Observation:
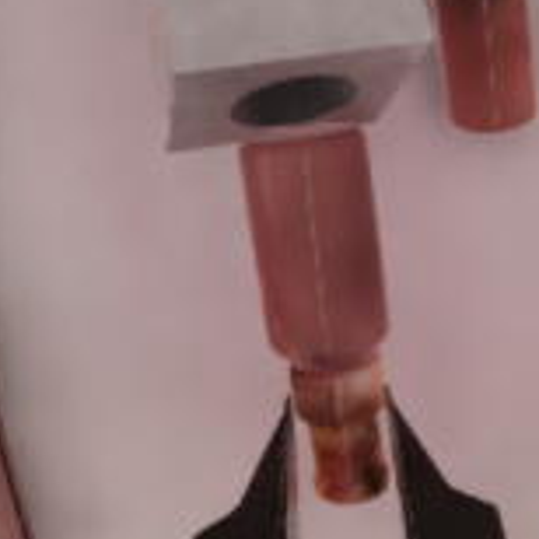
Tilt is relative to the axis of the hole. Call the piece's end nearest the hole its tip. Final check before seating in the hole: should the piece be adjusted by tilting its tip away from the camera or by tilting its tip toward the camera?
It should be adjusted by tilting its tip 25.3° away from the camera.

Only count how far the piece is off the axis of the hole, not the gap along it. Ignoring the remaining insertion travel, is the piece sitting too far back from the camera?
No.

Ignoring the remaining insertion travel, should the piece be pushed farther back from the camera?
Yes.

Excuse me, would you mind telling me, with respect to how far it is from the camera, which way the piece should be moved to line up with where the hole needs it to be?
Farther from the camera

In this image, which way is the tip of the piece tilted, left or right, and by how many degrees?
Right, 4.0 degrees

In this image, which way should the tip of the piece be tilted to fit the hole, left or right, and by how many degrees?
Left, 4.0 degrees

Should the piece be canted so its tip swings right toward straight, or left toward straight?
Left
